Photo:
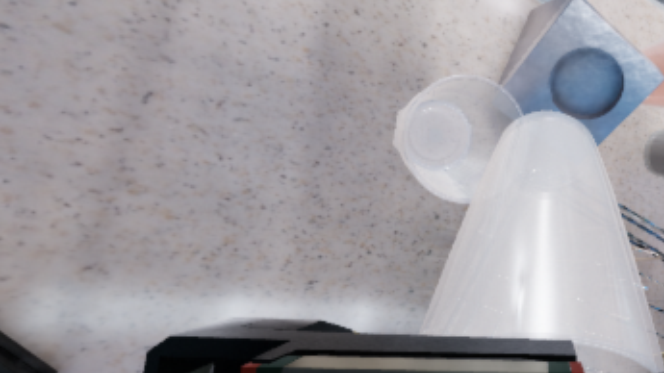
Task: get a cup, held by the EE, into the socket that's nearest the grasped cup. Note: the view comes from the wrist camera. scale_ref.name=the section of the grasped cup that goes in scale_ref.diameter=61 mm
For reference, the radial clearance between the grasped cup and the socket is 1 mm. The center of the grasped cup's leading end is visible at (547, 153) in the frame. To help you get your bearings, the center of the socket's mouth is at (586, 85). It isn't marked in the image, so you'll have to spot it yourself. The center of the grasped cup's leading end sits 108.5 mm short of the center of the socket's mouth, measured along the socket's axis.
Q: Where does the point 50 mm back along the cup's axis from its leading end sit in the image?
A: (545, 210)
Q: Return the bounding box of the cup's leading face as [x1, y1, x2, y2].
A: [498, 109, 595, 190]
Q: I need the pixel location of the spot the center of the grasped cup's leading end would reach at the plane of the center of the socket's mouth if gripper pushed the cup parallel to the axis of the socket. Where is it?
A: (550, 86)
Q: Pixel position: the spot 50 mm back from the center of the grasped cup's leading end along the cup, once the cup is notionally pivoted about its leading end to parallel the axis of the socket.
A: (545, 205)
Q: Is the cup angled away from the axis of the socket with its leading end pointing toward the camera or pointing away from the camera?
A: Toward
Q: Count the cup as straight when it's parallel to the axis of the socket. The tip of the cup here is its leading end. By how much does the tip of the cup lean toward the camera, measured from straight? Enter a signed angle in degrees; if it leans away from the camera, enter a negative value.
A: 3.6°
